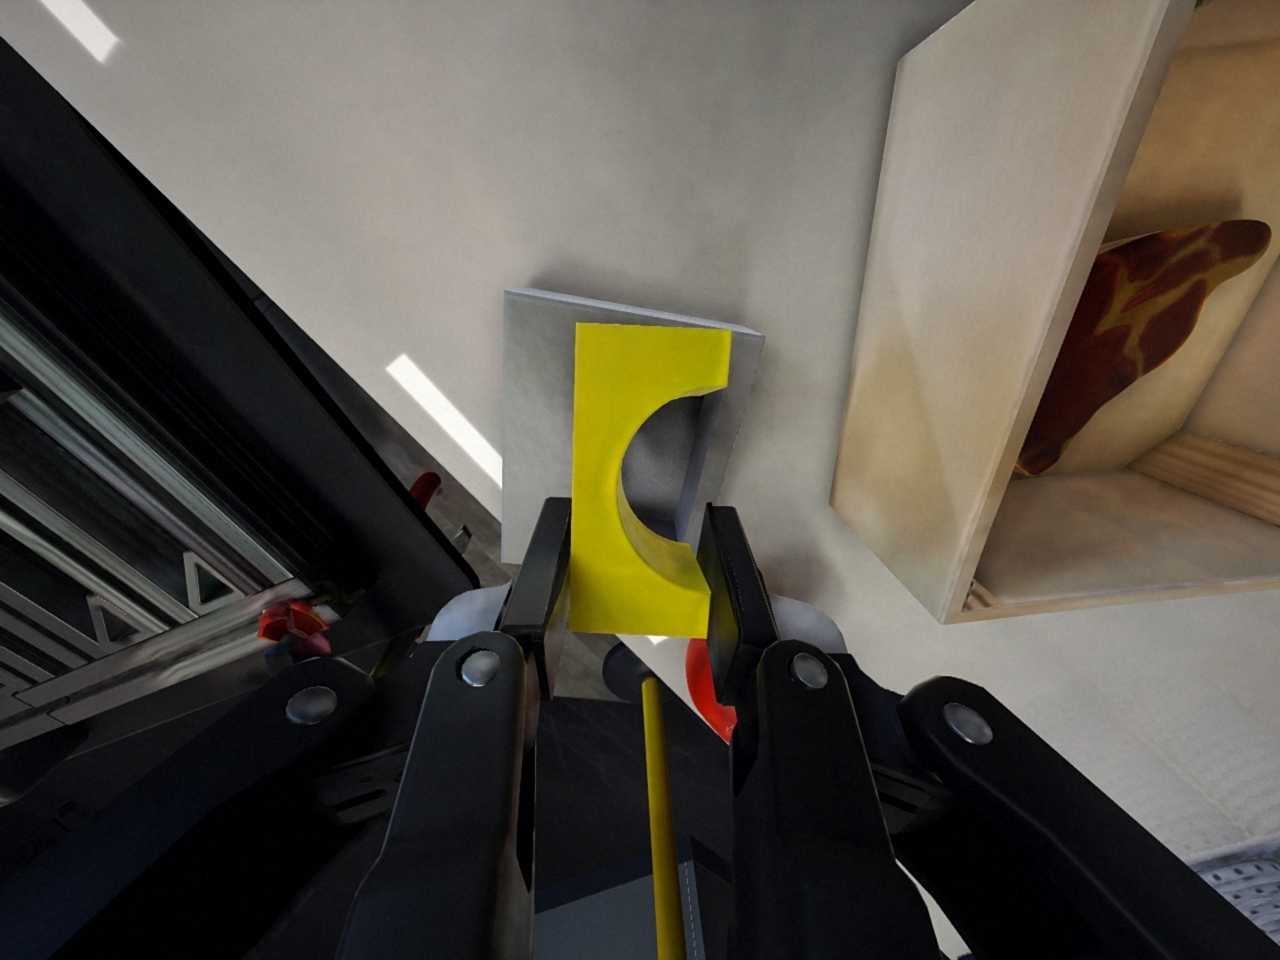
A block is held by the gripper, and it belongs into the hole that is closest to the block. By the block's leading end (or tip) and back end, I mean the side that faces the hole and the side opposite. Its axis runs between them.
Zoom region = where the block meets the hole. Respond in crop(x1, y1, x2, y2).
crop(390, 150, 890, 650)
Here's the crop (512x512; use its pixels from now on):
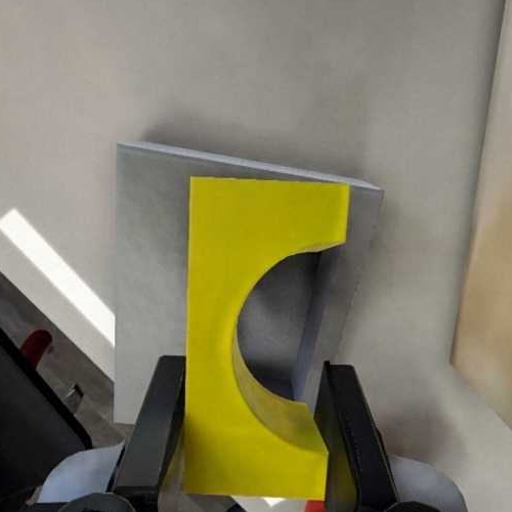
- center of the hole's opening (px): (271, 325)
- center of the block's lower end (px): (258, 326)
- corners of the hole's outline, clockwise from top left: (237, 214), (345, 231), (297, 412), (211, 402)
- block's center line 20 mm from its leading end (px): (259, 338)
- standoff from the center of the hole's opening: 13 mm
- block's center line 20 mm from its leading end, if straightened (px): (262, 366)
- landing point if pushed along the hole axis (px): (256, 307)

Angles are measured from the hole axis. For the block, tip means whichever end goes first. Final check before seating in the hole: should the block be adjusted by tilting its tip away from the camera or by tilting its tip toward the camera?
It should be adjusted by tilting its tip 18.5° toward the camera.

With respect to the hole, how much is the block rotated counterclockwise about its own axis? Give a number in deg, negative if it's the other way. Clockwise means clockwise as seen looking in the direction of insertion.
6.0

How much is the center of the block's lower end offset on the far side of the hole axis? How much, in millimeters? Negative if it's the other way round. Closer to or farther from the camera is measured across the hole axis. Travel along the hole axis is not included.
-7
